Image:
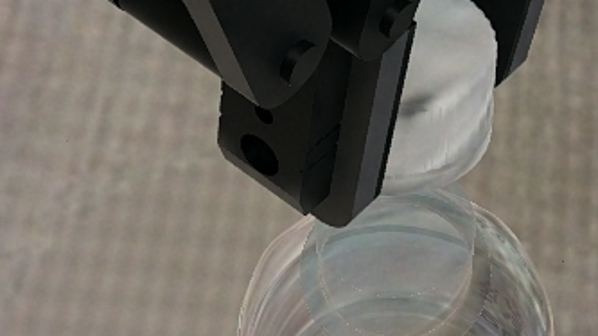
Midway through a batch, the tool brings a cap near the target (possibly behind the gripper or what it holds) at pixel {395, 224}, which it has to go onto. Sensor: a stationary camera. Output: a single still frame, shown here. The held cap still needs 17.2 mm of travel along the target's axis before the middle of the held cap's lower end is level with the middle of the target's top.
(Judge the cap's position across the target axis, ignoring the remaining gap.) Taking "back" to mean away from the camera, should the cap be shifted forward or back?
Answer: forward
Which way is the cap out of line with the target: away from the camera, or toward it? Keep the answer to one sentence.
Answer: It is out of line away from the camera.
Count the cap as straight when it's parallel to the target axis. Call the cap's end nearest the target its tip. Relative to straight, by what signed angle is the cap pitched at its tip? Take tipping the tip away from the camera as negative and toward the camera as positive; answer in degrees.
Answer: +15°
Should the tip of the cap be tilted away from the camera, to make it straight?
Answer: Yes
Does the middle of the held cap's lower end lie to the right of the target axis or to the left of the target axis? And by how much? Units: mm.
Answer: Left, 1.1 mm
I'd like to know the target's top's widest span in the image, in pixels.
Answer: 162 px
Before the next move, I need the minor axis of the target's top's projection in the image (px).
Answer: 144 px
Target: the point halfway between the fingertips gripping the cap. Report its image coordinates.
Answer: (386, 81)
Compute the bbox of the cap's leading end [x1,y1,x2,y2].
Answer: [283, 52, 491, 196]
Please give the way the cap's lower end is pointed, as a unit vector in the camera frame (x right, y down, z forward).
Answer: [-0.05, 0.69, 0.72]
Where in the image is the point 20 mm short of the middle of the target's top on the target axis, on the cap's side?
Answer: (395, 161)
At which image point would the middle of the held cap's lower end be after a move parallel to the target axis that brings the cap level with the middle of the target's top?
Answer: (387, 176)
